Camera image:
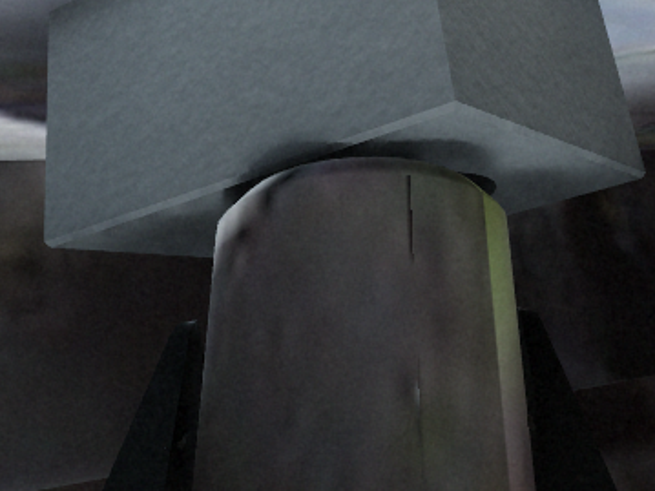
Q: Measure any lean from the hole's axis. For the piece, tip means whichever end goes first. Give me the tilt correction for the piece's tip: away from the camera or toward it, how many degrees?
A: Toward the camera, 10°
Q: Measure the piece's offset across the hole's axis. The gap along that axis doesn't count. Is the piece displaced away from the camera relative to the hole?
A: No
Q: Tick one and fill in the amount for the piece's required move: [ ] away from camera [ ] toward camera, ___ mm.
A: Away from camera, 17 mm
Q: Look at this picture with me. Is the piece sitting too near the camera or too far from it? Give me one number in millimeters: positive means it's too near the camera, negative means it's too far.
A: +17 mm
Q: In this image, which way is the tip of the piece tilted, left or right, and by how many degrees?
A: Right, 7 degrees
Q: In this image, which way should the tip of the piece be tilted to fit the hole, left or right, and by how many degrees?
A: Left, 7 degrees
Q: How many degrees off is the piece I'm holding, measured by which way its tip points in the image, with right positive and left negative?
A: 7°
